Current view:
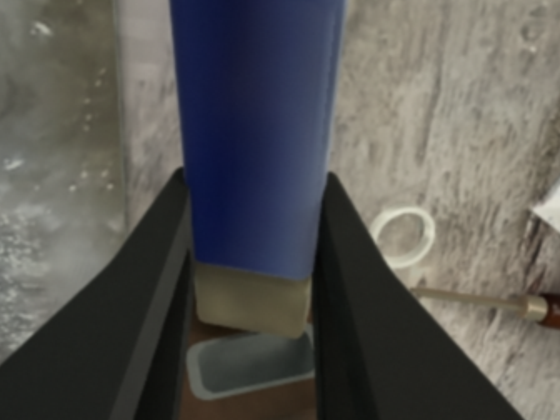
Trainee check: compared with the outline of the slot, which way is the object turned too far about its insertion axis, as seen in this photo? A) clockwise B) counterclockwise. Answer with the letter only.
A

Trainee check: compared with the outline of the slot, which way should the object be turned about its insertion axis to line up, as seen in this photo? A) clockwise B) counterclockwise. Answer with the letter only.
B

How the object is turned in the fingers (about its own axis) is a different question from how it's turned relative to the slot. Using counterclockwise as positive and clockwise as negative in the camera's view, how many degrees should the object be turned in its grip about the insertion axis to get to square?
+10°

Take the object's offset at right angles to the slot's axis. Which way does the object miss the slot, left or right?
left

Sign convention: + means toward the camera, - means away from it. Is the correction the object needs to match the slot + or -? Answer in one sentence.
The correction is +.

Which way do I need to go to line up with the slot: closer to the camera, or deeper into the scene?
Closer to the camera.

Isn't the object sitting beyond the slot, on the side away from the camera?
Yes
